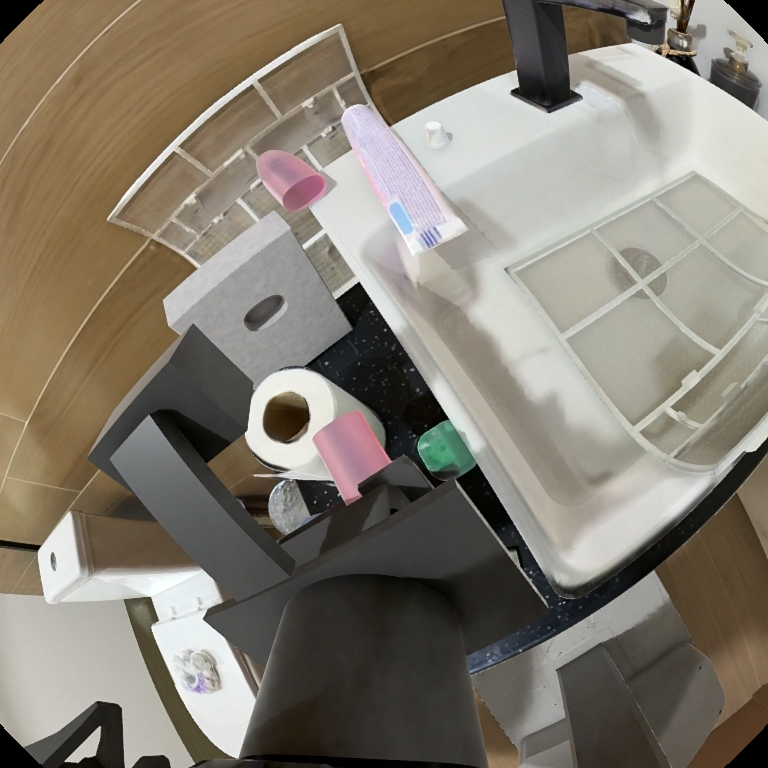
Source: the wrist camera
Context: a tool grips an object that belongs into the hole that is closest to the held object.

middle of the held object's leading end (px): (337, 428)
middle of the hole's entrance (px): (265, 313)
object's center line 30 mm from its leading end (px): (361, 469)
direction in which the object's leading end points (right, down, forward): [-0.50, -0.73, 0.47]
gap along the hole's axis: 124 mm
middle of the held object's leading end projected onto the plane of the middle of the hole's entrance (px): (263, 309)
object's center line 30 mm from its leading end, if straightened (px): (363, 467)

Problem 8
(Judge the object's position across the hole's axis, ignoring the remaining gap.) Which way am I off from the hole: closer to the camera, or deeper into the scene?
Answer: Closer to the camera.

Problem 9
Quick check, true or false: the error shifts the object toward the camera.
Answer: True

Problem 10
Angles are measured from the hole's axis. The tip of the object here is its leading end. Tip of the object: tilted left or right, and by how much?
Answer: Right by 4°

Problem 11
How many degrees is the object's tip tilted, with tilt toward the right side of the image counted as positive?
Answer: 4°

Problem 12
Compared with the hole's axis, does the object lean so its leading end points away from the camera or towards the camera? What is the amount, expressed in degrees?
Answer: towards, 1°

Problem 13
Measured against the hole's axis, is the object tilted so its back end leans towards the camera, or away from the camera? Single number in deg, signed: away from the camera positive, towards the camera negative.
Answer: 1
